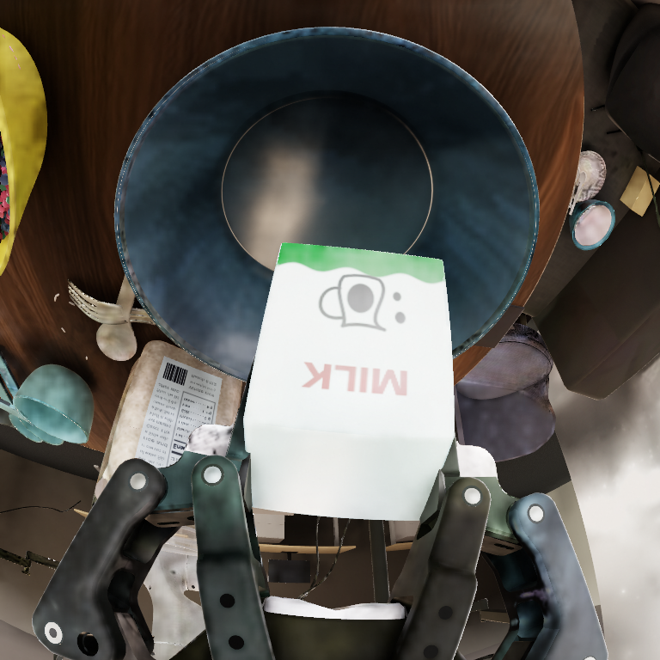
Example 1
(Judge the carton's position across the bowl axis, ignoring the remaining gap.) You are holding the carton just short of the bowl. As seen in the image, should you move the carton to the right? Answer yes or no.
No

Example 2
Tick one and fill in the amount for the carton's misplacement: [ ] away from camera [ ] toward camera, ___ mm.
Away from camera, 1 mm

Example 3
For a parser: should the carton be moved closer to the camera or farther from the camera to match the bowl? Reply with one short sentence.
It should be moved closer to the camera.

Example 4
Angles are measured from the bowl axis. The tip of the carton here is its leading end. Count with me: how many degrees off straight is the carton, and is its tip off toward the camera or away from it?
16.0 degrees, toward the camera.

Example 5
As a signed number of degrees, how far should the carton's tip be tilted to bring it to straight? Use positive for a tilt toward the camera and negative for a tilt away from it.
-16.0°

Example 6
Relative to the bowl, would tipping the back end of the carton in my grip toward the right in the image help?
Yes

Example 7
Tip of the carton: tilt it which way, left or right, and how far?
9.0° to the left
